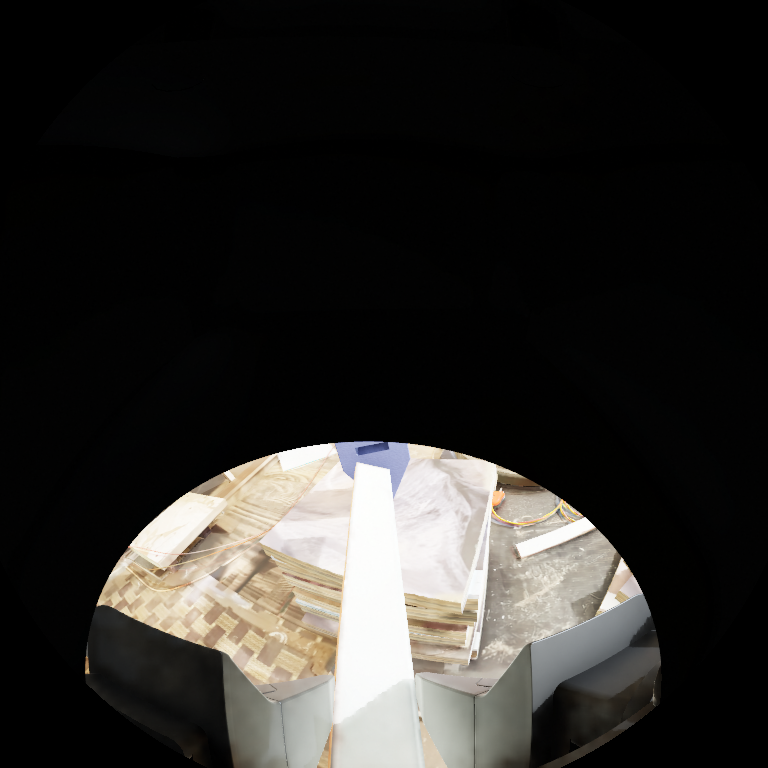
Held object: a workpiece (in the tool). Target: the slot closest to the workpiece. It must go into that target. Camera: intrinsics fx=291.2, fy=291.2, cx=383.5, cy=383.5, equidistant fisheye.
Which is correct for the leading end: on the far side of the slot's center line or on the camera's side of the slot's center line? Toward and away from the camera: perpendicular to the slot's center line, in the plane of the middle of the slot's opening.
far side

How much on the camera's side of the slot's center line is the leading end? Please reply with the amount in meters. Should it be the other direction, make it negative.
-0.0041

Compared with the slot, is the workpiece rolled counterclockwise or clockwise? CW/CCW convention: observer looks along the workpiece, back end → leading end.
clockwise

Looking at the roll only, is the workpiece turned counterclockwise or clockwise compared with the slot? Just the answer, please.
clockwise

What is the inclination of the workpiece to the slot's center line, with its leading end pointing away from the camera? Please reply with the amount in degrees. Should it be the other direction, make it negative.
4

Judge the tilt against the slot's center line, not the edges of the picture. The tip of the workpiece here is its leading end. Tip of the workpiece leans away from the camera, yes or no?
Yes

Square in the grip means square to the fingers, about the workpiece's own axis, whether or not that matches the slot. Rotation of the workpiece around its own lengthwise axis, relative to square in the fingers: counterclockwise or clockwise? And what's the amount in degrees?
14° clockwise

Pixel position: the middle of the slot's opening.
(372, 448)

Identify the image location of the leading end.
(372, 468)

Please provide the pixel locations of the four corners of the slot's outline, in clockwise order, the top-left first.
(354, 447), (387, 441), (389, 449), (357, 455)

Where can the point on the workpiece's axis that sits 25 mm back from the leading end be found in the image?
(372, 484)

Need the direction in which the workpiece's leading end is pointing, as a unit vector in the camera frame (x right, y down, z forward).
[-0.04, -0.20, 0.98]

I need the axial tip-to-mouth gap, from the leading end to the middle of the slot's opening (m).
0.0274

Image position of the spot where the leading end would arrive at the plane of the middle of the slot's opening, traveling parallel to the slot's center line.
(372, 452)
